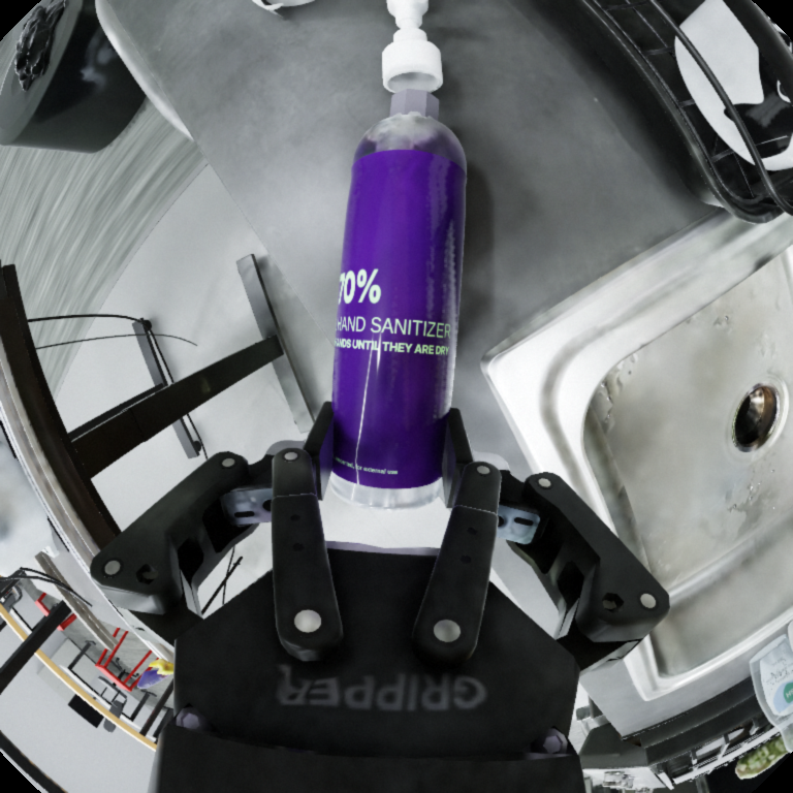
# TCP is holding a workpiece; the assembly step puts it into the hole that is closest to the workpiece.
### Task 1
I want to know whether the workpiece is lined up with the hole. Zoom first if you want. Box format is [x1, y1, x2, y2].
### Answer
[280, 40, 530, 290]
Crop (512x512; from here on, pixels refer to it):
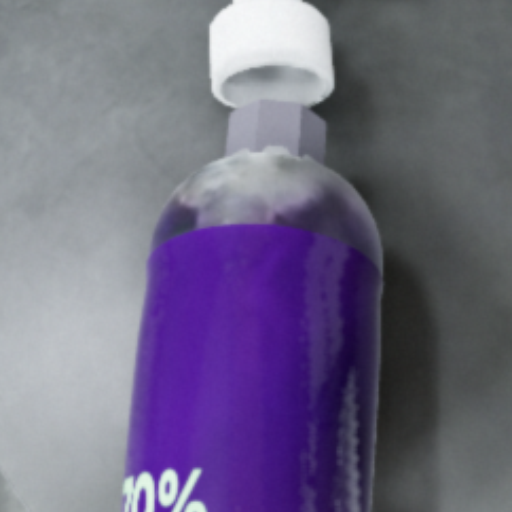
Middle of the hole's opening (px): [272, 88]
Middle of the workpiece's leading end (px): [276, 127]
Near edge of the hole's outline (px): [271, 64]
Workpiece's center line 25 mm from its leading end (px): [269, 217]
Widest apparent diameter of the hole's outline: 105 px
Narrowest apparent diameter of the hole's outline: 45 px
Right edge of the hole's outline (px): [326, 87]
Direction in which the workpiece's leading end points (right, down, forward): [0.07, -0.98, -0.16]
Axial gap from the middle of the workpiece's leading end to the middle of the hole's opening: 11.5 mm
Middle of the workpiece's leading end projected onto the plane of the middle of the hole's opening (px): [274, 85]
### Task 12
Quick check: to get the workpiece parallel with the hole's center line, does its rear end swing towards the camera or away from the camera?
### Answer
Away
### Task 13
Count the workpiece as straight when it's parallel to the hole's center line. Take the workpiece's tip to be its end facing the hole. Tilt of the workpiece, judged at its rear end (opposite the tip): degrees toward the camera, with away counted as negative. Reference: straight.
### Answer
11°
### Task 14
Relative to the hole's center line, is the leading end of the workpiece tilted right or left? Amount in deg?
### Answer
6° right
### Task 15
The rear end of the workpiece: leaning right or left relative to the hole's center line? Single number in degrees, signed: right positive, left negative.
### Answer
-6
